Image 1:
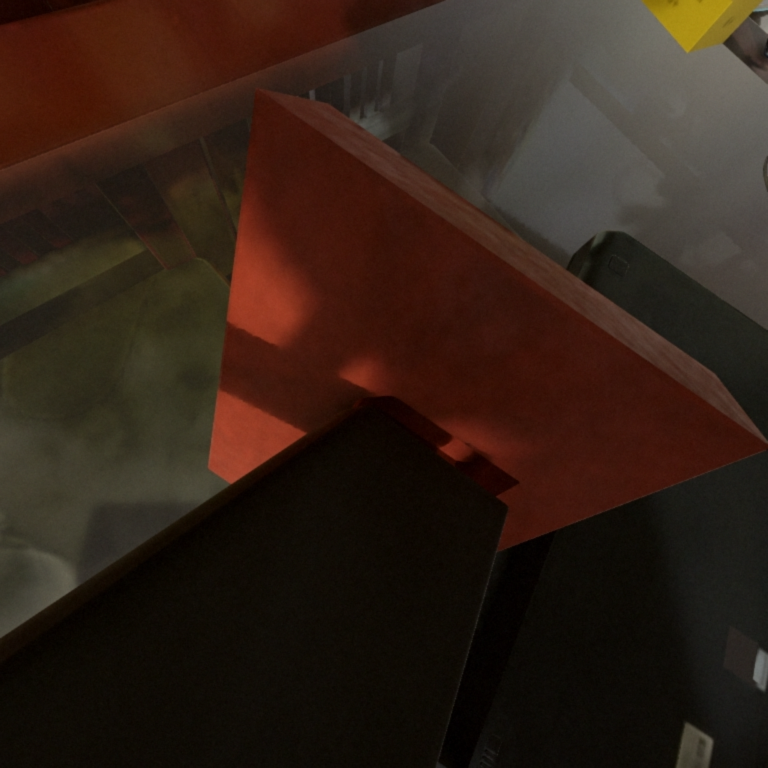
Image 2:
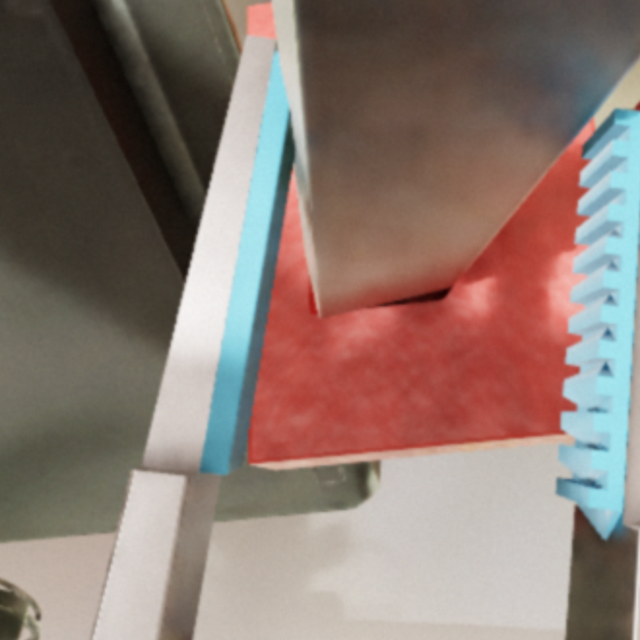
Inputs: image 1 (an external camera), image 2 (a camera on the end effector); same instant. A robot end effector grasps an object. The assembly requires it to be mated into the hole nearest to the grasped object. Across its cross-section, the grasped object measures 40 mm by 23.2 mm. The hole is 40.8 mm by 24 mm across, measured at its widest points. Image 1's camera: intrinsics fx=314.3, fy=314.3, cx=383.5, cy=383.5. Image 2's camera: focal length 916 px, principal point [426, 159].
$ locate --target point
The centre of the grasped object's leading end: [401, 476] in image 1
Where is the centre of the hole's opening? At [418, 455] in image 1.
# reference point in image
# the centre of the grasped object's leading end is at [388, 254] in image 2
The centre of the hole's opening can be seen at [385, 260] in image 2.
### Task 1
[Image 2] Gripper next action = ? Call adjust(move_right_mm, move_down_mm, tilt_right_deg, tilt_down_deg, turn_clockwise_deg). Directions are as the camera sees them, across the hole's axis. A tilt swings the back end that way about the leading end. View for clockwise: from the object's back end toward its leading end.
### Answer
adjust(-2.6, -1.3, -14, -5, 10)
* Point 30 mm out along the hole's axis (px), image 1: [370, 578]
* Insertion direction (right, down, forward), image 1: [0.37, -0.55, 0.75]
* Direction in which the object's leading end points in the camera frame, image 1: [0.50, -0.34, 0.80]
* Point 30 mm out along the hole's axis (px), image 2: [361, 224]
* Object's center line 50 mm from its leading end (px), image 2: [404, 206]
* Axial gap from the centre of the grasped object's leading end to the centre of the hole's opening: 9.2 mm
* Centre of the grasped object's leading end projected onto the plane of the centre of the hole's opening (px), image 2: [395, 264]
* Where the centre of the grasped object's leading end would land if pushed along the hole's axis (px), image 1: [413, 447]
